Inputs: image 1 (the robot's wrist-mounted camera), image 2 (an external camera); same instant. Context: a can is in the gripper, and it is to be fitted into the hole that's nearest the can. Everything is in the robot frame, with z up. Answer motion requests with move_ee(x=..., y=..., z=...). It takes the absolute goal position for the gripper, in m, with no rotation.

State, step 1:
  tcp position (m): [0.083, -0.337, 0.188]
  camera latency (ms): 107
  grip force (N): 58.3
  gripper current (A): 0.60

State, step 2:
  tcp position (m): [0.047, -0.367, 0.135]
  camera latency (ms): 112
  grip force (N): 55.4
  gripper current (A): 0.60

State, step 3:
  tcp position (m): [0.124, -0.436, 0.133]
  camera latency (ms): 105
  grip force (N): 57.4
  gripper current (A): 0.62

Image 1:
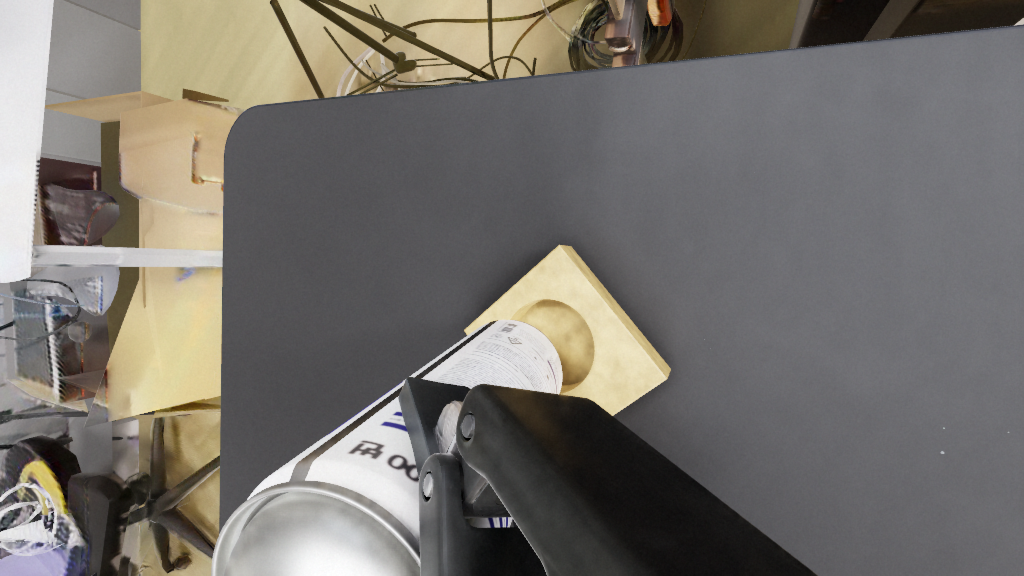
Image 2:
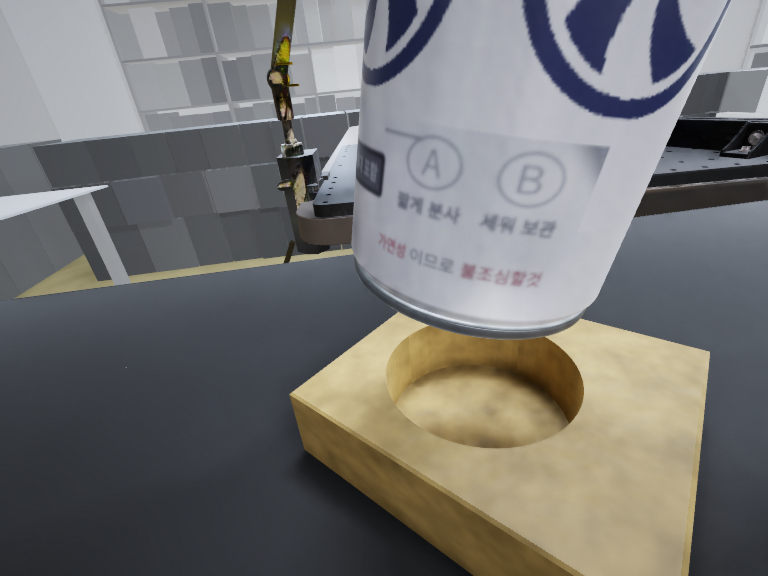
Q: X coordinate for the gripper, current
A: 0.124
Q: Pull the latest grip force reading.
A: 57.4 N
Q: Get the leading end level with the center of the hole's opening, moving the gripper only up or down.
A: move_ee(x=0.124, y=-0.436, z=0.093)
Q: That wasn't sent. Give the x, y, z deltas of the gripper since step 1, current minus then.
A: [0.041, -0.099, -0.055]
